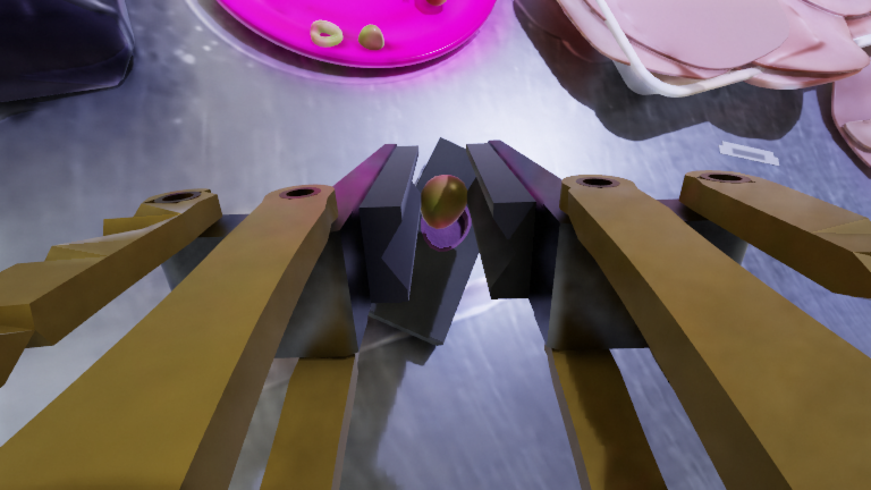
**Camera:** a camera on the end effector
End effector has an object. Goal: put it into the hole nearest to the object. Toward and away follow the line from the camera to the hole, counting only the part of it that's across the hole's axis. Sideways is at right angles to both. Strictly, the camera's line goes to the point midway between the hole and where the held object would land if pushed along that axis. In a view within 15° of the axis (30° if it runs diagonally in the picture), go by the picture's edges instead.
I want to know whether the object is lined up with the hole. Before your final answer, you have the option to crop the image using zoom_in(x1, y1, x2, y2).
zoom_in(370, 160, 510, 300)
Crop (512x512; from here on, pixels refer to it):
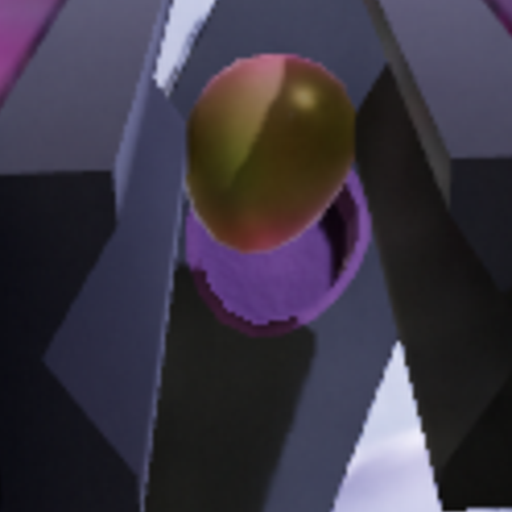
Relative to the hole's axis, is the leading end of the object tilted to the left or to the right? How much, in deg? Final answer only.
Left, 4°
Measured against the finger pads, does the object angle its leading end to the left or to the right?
Left
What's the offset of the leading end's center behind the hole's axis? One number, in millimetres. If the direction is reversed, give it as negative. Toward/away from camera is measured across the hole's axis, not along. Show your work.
Leading end at (266, 159), hole at (279, 235)
Gap along the axis ≈ 22.2 mm
Pushed straight in, it lands at (231, 234)
Its miss has a component of 20.9 px toward the viewer
Scale that way ≈ 7.94 px/mm
Offset = 20.9 / 7.94 = 2.6 mm
=> -2.6
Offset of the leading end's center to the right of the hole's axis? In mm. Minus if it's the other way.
-5.0
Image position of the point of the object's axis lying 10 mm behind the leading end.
(285, 133)
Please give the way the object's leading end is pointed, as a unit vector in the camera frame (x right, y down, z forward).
[-0.16, 0.13, 0.98]
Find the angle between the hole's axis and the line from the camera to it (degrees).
23°
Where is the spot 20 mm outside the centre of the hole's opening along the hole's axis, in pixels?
(316, 169)
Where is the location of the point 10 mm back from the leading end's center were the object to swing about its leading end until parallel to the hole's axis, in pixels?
(285, 117)
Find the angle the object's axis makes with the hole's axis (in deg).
9°
